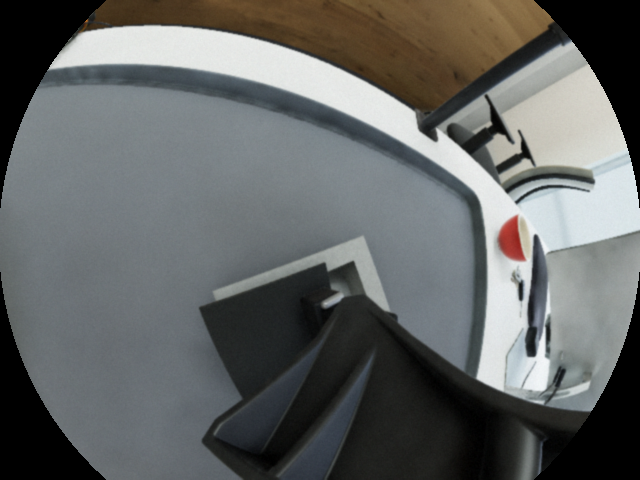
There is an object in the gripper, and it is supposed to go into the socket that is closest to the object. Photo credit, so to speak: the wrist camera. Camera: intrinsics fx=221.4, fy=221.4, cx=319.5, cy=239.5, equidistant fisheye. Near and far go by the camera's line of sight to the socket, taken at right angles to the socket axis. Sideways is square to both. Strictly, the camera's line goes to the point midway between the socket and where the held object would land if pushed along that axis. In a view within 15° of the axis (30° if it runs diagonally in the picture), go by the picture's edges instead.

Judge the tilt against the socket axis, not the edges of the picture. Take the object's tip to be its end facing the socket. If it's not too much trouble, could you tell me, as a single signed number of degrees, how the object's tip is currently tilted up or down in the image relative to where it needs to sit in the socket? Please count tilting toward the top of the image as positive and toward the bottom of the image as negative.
+3.1°
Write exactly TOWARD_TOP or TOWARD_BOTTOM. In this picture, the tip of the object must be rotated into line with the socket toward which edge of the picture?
TOWARD_BOTTOM
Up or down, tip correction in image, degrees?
Down 3.1°
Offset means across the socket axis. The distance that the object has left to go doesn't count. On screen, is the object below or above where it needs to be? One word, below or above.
below
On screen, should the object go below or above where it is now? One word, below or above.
above
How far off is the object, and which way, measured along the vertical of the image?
16.7 mm toward the bottom
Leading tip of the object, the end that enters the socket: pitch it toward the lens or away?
Away
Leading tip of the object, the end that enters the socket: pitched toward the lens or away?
Toward the lens
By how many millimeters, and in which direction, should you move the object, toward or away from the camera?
24.7 mm away from the camera
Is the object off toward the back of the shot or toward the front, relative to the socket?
Toward the front
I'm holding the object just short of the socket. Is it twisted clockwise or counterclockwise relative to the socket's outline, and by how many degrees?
Clockwise, 2.1 degrees.
